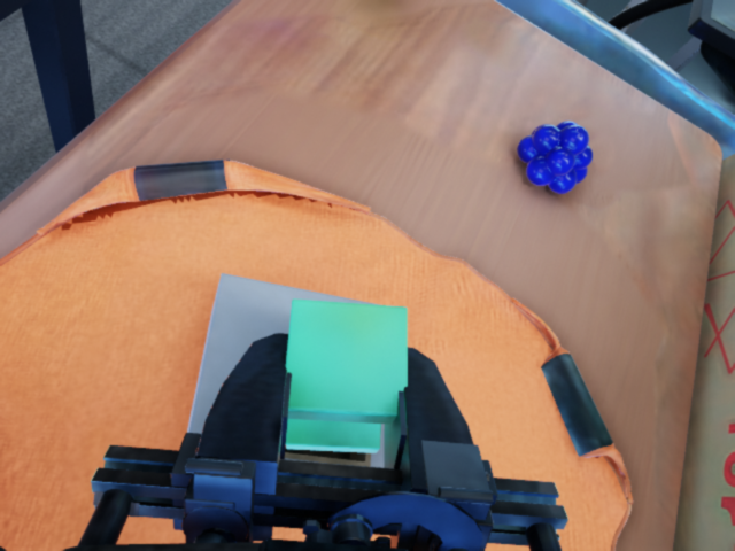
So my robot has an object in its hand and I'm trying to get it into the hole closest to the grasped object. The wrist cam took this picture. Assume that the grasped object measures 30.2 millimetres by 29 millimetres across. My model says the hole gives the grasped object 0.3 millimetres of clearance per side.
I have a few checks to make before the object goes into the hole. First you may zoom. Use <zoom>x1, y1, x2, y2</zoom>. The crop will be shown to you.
<zoom>190, 251, 490, 551</zoom>
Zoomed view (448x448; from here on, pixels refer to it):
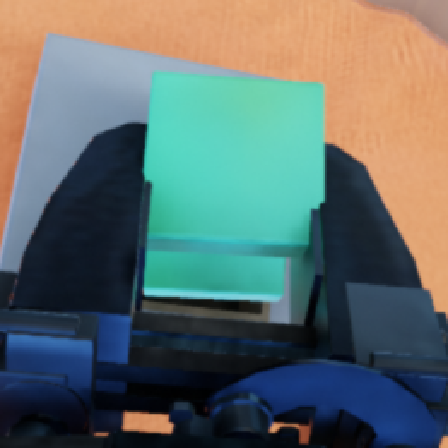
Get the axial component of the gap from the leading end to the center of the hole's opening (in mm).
8.8 mm
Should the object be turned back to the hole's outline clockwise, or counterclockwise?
clockwise
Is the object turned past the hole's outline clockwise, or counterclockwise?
counterclockwise
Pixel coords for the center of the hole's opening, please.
(205, 243)
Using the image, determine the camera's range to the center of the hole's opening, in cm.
20.6 cm
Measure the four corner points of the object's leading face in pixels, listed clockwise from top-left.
(155, 169), (281, 177), (278, 302), (143, 296)
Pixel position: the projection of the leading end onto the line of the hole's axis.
(215, 235)
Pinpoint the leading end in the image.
(215, 234)
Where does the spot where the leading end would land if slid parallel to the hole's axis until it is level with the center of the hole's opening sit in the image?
(204, 242)
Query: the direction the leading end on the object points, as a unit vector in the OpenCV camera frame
[-0.11, 0.43, 0.89]
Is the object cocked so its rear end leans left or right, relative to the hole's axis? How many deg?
left, 12.8°
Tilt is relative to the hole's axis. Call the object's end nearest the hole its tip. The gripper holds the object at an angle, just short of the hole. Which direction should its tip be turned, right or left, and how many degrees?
Left, 12.8 degrees
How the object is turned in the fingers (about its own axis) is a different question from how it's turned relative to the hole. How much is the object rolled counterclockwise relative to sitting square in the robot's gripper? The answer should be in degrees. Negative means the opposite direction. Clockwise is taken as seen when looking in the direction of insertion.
+2.1
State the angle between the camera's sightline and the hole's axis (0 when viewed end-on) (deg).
19.4°
